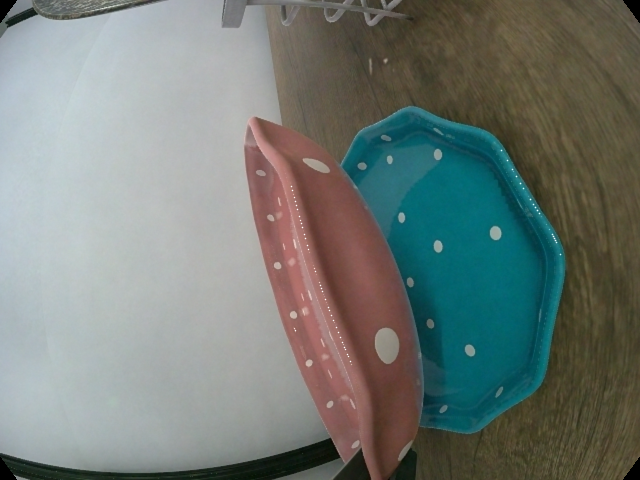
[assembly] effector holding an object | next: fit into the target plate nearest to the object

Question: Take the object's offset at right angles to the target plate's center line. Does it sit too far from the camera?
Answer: Yes.
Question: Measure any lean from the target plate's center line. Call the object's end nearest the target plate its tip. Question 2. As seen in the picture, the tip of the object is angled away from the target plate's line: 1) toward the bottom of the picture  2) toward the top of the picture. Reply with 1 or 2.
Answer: 2
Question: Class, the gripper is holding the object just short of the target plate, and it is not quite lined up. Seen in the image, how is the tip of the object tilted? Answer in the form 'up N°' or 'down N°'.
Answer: up 6°
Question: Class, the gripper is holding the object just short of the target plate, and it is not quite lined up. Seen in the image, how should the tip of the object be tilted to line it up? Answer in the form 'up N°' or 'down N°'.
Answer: down 6°
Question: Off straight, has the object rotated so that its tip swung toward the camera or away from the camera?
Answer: Toward the camera
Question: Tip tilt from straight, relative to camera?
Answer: 9° toward the camera.
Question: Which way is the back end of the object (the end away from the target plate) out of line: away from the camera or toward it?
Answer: Away from the camera
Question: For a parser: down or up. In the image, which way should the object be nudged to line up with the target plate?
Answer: up
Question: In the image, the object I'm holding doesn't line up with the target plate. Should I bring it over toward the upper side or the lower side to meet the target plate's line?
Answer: upper
